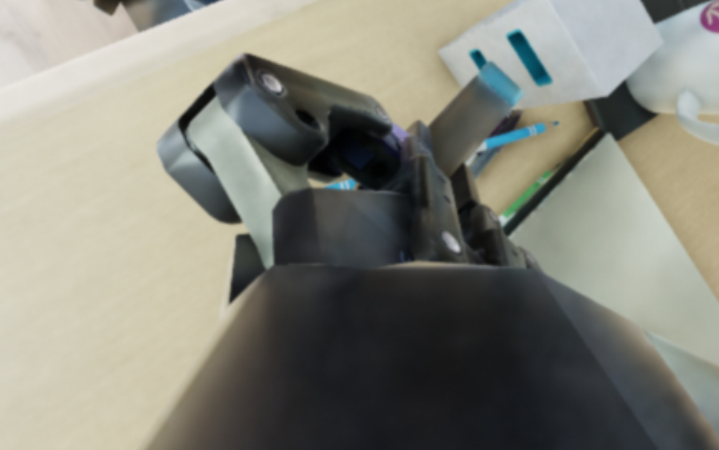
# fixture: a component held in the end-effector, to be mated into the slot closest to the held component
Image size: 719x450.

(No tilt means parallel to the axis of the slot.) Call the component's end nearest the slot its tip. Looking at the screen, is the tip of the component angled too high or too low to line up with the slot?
Too high
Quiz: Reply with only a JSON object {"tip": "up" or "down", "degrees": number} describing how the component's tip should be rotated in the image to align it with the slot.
{"tip": "down", "degrees": 8}
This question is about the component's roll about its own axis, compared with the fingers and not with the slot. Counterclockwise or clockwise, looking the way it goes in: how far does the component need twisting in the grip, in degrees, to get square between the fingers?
clockwise, 12 degrees
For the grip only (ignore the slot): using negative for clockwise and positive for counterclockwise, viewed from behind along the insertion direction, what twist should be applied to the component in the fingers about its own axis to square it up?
-12°
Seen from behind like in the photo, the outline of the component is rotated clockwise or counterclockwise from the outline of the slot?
counterclockwise
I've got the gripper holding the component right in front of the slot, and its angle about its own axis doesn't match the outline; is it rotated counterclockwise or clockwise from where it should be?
It's rotated 13° counterclockwise from where it should be.
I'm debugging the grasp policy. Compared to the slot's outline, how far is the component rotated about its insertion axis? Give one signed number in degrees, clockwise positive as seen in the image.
-13°
